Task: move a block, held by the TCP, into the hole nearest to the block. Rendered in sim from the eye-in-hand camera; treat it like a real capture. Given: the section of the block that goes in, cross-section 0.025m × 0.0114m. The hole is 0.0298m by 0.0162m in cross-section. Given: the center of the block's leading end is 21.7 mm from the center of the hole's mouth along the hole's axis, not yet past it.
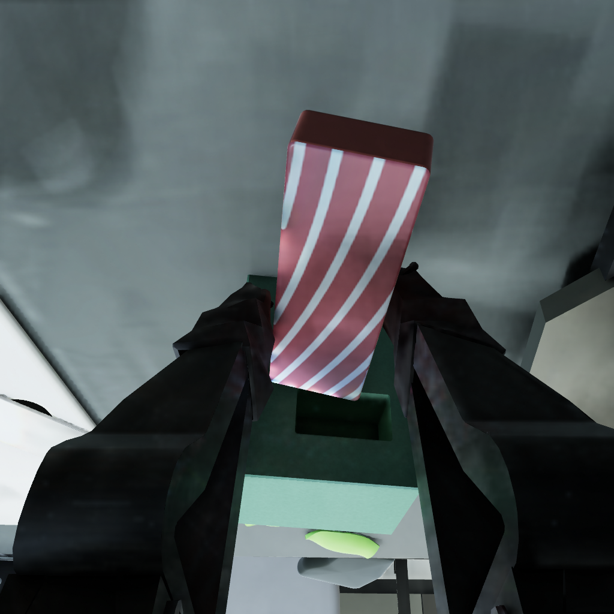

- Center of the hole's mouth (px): x=343, y=413
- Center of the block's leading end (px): x=316, y=375
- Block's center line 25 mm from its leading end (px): x=328, y=319
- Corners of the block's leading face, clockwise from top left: x=278, y=349, x=363, y=368, x=357, y=402, x=268, y=382
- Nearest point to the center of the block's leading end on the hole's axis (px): x=355, y=375
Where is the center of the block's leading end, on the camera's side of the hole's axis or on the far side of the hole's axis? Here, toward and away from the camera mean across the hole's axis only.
Camera's side
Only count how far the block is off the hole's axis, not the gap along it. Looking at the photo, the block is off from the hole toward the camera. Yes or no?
Yes
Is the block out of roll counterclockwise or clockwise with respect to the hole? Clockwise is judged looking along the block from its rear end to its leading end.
Clockwise
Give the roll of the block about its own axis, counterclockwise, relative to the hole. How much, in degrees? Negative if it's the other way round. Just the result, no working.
-9
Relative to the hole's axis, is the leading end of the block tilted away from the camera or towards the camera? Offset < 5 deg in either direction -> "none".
none
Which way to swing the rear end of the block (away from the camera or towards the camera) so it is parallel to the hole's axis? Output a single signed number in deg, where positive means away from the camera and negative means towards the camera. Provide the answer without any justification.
-1
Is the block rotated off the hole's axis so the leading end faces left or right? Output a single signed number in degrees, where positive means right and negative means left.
0
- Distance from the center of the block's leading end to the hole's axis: 10.9 mm
